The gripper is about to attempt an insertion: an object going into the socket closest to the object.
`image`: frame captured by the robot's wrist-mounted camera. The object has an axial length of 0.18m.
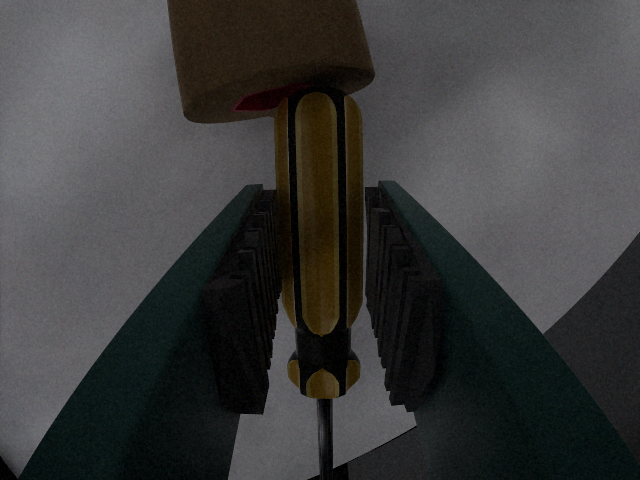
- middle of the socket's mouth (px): [280, 98]
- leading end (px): [317, 87]
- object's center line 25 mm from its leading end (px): [319, 190]
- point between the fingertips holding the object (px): [321, 231]
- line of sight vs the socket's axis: 78°
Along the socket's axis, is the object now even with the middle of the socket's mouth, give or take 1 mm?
yes
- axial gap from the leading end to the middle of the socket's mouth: 0.6 mm
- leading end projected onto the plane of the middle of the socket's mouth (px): [316, 84]
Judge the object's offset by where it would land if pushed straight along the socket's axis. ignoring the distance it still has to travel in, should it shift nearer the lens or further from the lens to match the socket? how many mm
further from the lens, 6.8 mm
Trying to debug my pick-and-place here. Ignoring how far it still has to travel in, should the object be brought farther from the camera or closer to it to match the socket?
Farther
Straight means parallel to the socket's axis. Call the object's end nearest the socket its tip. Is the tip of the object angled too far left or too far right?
Too far right
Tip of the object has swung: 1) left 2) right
2
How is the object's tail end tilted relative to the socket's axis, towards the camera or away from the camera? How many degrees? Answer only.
1° towards
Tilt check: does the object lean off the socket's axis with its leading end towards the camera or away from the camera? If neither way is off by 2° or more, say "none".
none
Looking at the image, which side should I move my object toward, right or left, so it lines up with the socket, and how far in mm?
Left, 9.5 mm
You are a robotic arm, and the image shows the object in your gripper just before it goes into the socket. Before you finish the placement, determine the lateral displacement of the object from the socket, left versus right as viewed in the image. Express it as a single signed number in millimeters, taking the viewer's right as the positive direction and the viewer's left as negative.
+9.5 mm
